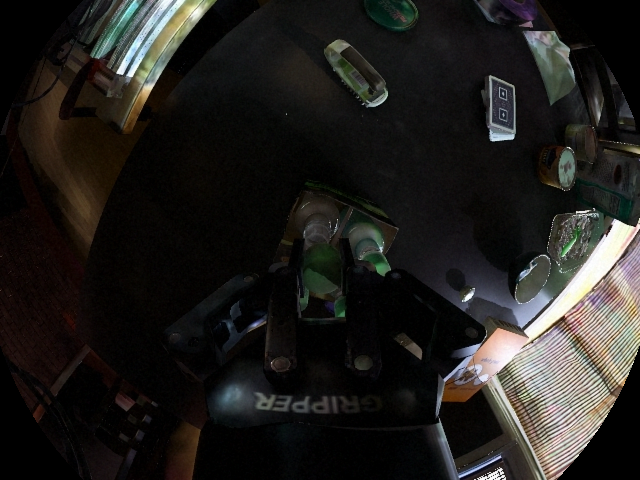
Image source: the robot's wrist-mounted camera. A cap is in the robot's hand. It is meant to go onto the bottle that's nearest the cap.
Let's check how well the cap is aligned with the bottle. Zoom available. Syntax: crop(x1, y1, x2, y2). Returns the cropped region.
crop(260, 190, 360, 290)
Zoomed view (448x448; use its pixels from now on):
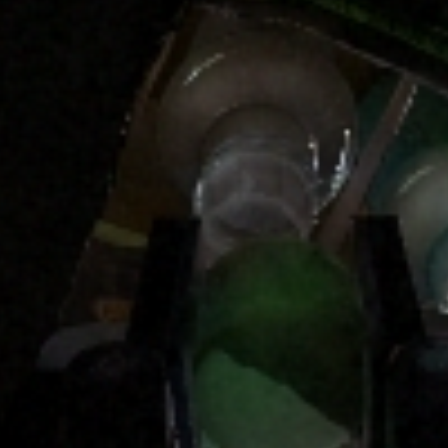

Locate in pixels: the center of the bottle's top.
(253, 244)

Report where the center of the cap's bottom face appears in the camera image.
(278, 308)

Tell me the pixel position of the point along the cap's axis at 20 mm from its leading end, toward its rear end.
(278, 384)

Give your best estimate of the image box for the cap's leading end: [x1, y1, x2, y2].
[195, 234, 360, 376]

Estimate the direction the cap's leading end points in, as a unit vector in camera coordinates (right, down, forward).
[0.00, -0.44, 0.90]

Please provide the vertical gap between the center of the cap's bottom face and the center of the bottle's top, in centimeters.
2.94 cm

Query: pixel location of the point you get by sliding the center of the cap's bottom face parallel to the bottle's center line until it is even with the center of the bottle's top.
(277, 233)

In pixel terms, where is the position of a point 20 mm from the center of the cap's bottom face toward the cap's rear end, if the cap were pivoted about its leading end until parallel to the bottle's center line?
(278, 375)

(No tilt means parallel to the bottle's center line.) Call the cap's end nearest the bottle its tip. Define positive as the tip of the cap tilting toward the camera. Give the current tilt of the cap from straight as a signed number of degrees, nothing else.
4

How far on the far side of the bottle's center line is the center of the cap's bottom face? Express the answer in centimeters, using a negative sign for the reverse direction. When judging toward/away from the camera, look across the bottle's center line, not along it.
-0.22

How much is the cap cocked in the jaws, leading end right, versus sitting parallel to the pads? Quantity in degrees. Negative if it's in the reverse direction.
0

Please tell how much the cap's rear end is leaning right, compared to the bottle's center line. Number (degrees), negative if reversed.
0
